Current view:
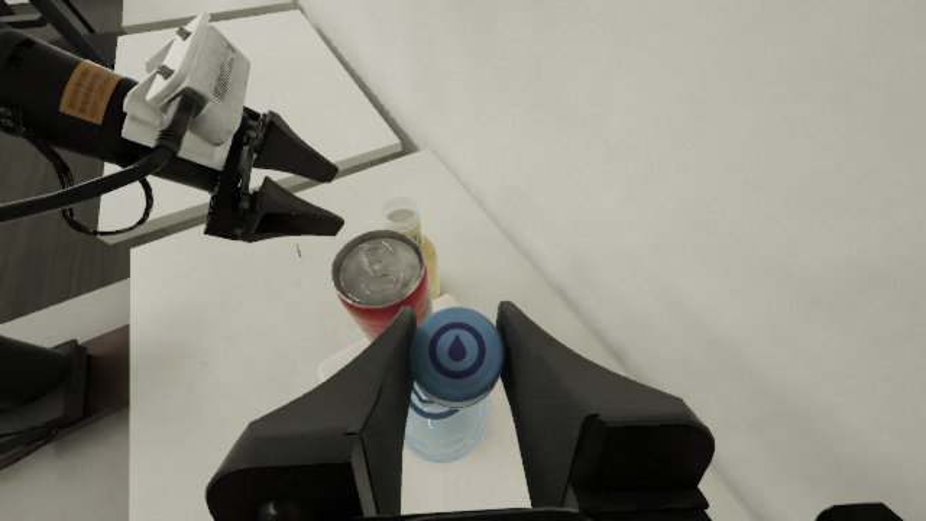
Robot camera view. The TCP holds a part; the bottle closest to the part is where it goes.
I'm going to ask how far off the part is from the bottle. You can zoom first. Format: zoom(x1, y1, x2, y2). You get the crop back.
zoom(380, 300, 540, 460)
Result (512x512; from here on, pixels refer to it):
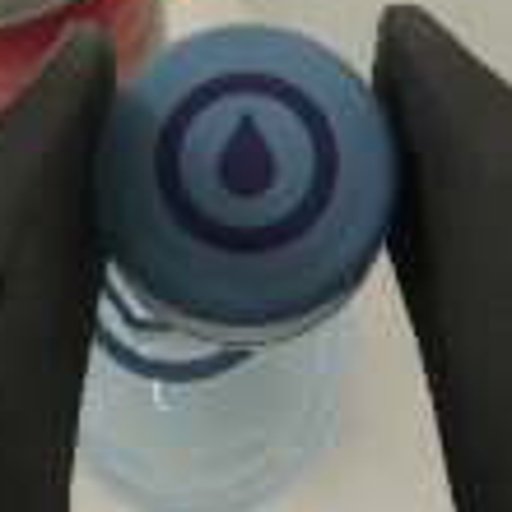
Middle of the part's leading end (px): (245, 194)
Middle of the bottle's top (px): (178, 239)
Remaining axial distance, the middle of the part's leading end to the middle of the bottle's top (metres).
Hard to tell from nearly end-on: about 0.0260 to 0.0420 m. A side view would settle it.
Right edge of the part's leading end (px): (385, 195)
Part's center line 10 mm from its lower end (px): (246, 167)
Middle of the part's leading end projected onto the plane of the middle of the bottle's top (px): (243, 255)
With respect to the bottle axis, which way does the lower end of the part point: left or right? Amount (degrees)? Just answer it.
0 degrees
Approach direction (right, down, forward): [-0.03, 0.56, 0.83]
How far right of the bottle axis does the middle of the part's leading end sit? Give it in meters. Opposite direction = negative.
0.0090
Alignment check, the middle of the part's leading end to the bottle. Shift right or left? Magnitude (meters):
0.0090 m left
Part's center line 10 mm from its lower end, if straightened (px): (245, 166)
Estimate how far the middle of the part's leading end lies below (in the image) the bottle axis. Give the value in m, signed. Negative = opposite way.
0.0021
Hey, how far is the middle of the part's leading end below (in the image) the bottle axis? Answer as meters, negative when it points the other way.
0.0021
